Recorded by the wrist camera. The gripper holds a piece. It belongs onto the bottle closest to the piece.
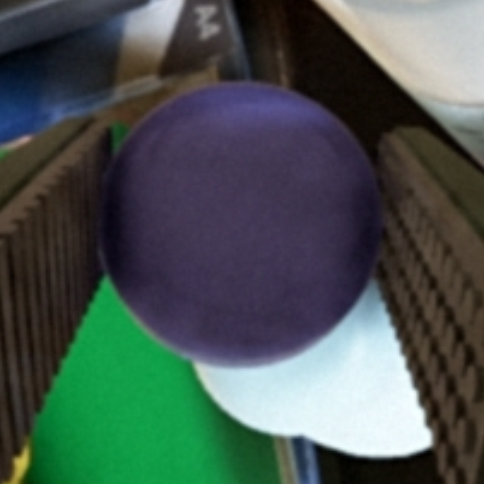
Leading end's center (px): x=238, y=237
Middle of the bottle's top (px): x=282, y=325
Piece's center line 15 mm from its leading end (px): x=240, y=209
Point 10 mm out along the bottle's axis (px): x=259, y=329
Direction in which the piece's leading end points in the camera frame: [-0.04, 0.18, 0.98]
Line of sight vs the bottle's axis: 22 degrees
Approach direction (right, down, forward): [0.39, -0.03, 0.92]
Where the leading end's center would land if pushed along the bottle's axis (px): x=265, y=240
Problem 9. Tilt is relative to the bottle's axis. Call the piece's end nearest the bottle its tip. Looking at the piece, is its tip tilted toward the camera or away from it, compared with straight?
away
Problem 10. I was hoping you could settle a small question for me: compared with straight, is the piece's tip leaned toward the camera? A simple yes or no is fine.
No
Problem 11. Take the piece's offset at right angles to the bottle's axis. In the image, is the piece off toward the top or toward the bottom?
Top
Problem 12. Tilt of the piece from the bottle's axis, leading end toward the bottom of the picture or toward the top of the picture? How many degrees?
Down, 12 degrees
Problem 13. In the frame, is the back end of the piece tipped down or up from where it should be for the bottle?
up
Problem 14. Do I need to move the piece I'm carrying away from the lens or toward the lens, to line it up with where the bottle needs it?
I need to move it toward the lens.
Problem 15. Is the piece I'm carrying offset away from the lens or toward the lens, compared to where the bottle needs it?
It's offset away from the lens.
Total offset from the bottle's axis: 15.0 mm
